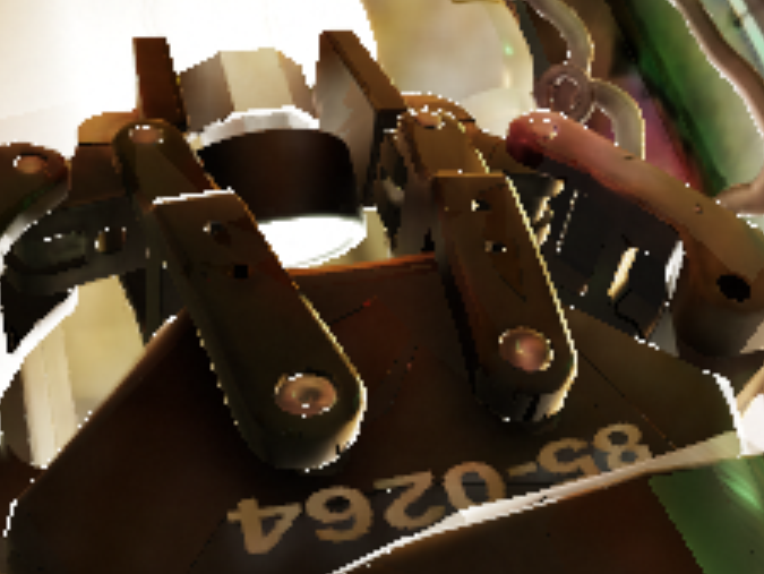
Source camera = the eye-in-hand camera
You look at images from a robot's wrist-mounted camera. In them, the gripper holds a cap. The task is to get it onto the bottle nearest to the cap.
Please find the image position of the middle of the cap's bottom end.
(259, 166)
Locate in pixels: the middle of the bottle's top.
(247, 143)
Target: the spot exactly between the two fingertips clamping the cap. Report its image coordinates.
(239, 77)
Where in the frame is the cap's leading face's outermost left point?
(169, 182)
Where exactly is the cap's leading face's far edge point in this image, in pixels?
(267, 197)
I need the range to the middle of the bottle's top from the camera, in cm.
16.5 cm
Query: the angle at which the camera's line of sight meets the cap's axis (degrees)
67.9
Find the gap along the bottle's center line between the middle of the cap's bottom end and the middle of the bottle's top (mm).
7.9
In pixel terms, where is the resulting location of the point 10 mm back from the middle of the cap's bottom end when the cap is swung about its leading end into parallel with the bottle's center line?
(272, 214)
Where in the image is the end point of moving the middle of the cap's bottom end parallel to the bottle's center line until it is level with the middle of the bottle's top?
(250, 130)
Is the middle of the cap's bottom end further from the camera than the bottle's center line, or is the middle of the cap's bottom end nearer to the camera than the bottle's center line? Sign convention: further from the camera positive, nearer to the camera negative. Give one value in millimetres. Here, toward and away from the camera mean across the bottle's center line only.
-6.0
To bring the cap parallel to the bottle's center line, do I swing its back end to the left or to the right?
Right
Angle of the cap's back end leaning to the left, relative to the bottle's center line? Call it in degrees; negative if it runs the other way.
5.1
